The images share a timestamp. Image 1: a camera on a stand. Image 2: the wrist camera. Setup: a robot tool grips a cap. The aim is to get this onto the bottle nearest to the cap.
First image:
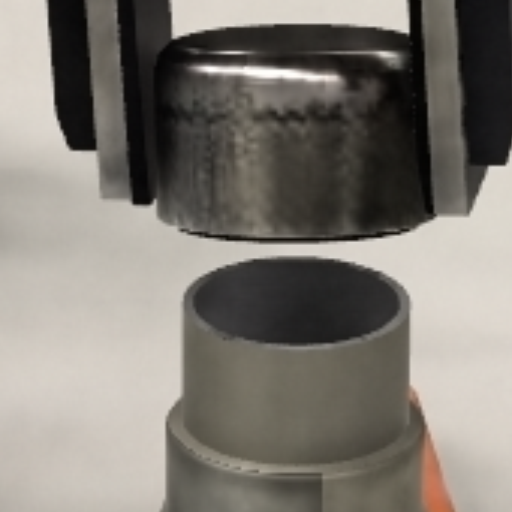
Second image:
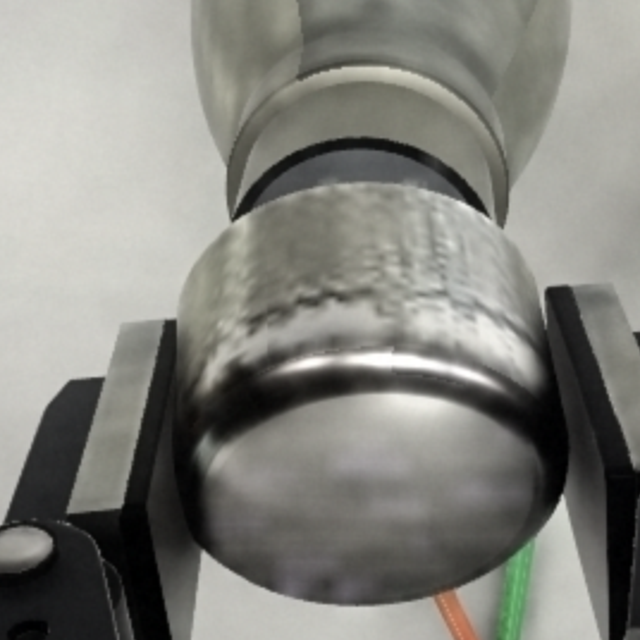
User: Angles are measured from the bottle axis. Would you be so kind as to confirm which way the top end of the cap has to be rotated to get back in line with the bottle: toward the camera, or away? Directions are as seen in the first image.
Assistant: Toward
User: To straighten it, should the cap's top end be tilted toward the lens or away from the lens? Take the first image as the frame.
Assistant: Toward the lens, 15 degrees.
